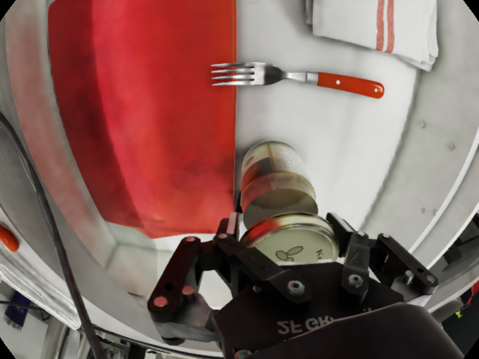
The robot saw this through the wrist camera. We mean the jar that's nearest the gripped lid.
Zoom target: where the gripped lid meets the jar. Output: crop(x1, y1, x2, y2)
crop(190, 100, 380, 290)
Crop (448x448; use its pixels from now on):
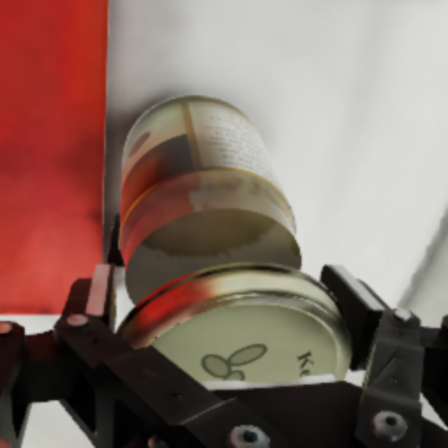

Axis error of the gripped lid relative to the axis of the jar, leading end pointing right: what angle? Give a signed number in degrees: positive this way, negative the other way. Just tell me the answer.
-2.4

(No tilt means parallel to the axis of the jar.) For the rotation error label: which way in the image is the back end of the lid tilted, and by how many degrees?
Right, 2.4°

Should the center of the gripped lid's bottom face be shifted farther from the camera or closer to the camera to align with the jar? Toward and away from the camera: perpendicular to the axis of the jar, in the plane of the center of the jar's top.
farther

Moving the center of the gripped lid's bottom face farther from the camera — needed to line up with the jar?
yes

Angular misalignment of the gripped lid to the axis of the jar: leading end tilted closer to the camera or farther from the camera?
farther

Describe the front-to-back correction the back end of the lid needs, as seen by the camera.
Leaning away from the camera

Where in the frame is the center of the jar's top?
(214, 279)

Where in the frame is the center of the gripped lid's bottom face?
(229, 360)

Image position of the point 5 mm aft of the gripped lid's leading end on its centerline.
(232, 371)

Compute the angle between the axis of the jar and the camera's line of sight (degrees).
47.6

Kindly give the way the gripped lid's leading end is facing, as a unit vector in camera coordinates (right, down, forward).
[0.03, -0.43, 0.90]

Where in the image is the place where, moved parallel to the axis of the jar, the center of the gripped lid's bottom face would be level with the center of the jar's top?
(215, 271)
